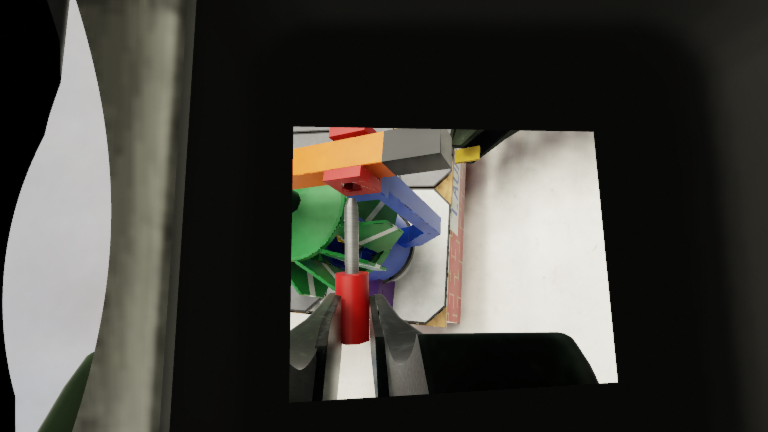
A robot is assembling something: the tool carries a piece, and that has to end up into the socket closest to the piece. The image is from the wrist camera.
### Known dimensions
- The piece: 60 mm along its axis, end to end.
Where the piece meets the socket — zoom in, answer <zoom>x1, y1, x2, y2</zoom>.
<zoom>300, 160, 400, 260</zoom>
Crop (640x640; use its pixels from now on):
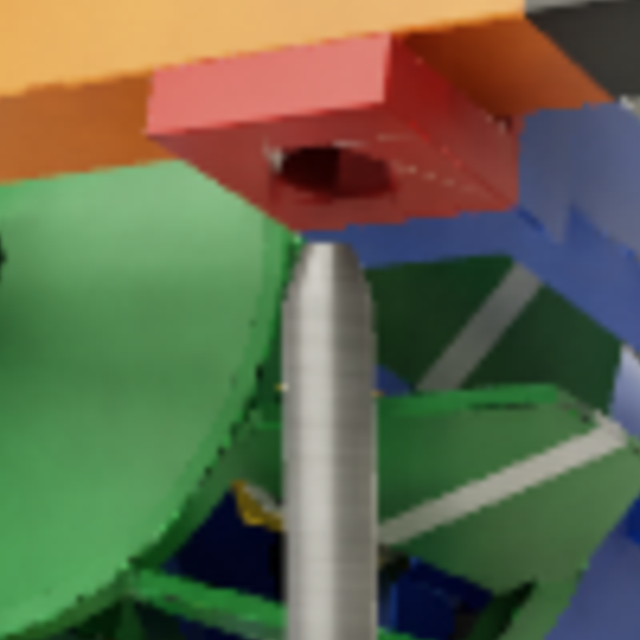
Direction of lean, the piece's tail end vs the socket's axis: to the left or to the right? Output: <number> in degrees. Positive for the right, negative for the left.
6.6
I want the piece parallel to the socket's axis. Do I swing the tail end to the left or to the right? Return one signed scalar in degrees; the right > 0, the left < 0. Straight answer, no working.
-6.6
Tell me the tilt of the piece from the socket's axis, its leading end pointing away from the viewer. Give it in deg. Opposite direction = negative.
-15.1
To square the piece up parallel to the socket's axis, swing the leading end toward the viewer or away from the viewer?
Away
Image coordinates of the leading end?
[327, 242]
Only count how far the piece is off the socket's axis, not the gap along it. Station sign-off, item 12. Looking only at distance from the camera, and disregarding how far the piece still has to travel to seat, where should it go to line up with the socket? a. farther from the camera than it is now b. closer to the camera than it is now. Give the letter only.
b
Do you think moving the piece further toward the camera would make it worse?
No
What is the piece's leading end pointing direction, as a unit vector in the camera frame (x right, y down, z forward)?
[-0.01, -1.00, 0.03]
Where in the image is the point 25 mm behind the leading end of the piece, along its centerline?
[331, 617]
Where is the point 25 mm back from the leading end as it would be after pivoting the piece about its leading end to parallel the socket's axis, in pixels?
[288, 610]
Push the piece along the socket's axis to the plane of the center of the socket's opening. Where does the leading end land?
[333, 188]
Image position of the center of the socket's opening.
[332, 173]
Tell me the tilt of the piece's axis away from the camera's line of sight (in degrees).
85.5°
